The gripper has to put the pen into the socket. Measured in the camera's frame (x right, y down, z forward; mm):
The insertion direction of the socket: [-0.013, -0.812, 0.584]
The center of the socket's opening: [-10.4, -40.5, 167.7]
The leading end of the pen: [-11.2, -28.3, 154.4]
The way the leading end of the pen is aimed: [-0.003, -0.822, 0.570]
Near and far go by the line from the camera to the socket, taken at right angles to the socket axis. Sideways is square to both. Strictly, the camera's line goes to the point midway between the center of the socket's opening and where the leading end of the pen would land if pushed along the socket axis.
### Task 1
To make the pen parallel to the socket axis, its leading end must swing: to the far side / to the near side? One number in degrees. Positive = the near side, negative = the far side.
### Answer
-1
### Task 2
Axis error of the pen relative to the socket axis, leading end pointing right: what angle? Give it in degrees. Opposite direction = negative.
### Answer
0
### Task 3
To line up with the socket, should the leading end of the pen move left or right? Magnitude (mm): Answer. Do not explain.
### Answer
1.3 mm right
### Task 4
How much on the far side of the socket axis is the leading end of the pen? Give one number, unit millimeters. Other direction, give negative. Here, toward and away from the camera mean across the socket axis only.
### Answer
-3.5
